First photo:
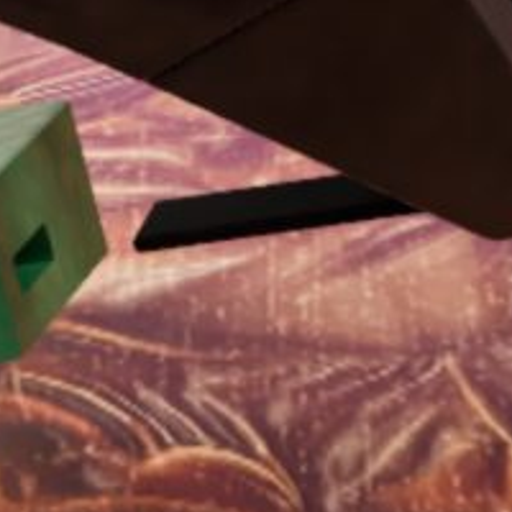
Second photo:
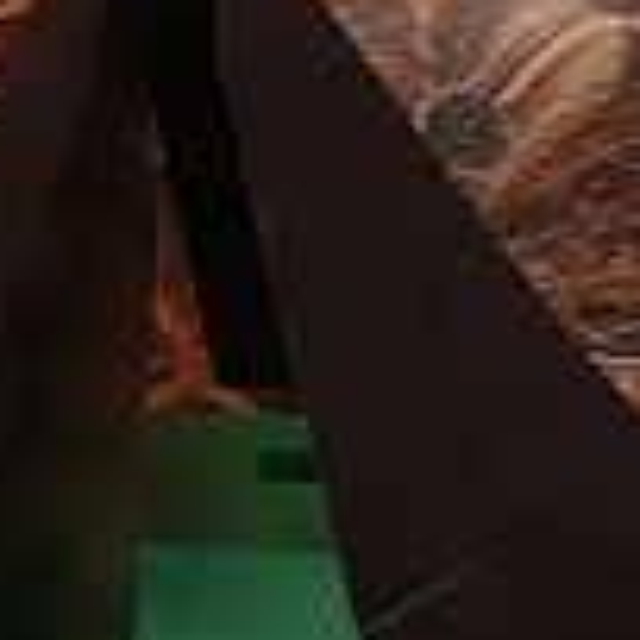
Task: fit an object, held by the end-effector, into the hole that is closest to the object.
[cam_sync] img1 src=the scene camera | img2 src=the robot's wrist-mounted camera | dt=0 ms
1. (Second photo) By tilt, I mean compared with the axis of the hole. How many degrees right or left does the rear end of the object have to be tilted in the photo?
2° left.
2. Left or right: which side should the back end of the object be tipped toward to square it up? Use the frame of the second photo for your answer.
Left
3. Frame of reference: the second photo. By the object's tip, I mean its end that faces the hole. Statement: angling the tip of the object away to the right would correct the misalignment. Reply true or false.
true
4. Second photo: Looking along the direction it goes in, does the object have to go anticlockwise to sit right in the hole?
No
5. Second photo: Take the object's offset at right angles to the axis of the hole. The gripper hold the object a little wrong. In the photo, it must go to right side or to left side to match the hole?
Right side
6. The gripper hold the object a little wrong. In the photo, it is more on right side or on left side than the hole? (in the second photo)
Left side
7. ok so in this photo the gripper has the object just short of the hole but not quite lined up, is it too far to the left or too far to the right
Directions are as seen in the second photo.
too far to the left
